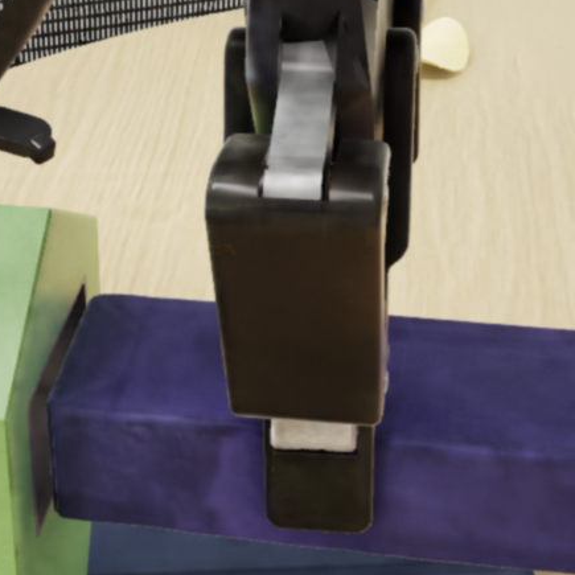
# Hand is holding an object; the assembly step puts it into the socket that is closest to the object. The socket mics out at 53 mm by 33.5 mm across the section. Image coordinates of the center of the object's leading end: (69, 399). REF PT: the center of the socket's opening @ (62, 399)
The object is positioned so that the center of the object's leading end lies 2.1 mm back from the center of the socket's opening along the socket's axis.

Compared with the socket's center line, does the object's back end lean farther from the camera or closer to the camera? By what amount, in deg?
closer, 1 degree
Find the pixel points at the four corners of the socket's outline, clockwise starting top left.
(84, 277), (90, 394), (38, 532), (30, 405)
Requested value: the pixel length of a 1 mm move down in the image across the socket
4.4
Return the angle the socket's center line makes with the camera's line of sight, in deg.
78 degrees
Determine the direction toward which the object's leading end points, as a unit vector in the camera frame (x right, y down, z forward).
[-0.98, -0.07, 0.18]
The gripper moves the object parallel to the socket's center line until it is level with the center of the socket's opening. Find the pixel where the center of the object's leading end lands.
(60, 398)
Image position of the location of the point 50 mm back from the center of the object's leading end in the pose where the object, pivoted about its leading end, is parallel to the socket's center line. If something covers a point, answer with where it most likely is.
(289, 418)
